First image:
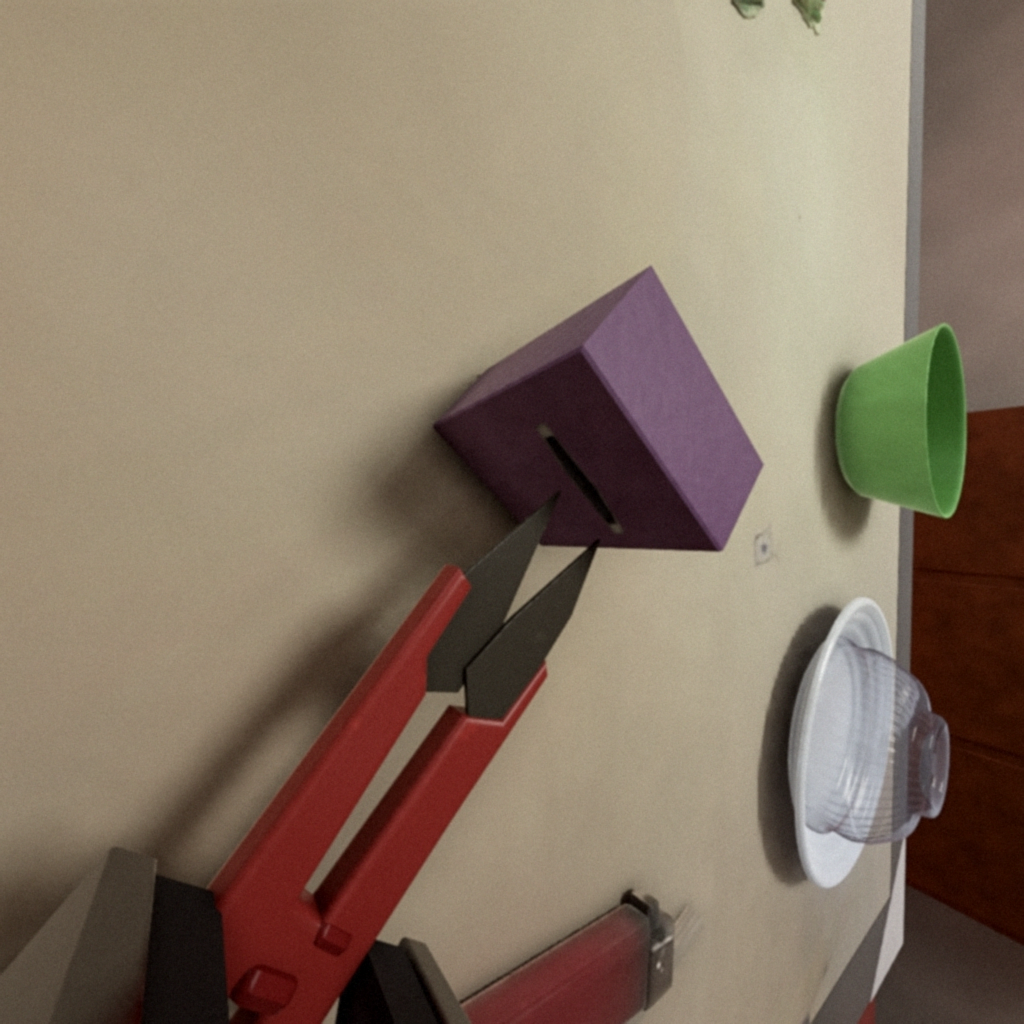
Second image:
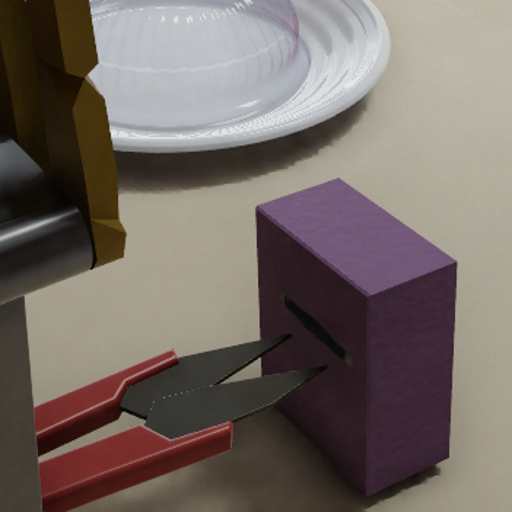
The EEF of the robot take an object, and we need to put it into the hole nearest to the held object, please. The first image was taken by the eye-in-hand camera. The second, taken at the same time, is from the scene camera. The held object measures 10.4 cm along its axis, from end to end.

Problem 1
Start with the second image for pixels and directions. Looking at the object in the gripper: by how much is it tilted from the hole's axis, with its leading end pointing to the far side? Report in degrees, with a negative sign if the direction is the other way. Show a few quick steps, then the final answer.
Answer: Leading end at (309, 350)
50 mm back along its center line: (62, 447)
If it were straight, that would be at (63, 449)
The difference has a component of 0.8 px to the far side
At about 1.63 px/mm, that's 0.8 / 1.63 = 0.5 mm
Its rear end leans asin(0.5 / 50) = 1° that way, so its leading end points to the near side
Answer: -1

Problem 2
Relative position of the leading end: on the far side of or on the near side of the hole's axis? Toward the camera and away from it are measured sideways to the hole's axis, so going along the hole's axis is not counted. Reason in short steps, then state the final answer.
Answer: The second image: leading end at (309, 350), hole at (313, 326)
The first image: leading end at (580, 515), hole at (583, 482)
Let g be the gap along the axis, d the offset away from the second image's camera, and s the offset downward in the second image
s ≈ 3.9 mm
In the second image it looks 2.3 mm out along the axis: 0.89 g + 0.45 d = 2.3
In the first image it looks 2.8 mm across the axis (right is positive): -0.98 d + 0.18 s = 2.8
Solving: g = 3.7 mm, d = -2.1 mm
Answer: near side

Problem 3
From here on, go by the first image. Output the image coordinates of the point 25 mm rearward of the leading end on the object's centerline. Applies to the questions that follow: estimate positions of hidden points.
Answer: (496, 636)

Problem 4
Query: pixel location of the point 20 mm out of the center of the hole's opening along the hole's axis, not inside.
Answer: (518, 575)

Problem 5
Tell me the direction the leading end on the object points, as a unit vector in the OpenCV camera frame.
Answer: [0.56, -0.72, 0.41]

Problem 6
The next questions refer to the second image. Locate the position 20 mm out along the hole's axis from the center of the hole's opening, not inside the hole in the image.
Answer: (222, 362)

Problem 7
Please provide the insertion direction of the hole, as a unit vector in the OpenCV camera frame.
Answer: [0.83, -0.27, 0.49]

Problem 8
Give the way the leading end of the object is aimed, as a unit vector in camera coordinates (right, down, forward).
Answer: [0.83, -0.27, 0.48]

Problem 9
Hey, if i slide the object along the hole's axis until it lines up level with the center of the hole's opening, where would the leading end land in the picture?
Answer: (326, 344)

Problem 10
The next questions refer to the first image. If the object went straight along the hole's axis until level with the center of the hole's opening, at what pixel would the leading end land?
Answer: (590, 500)
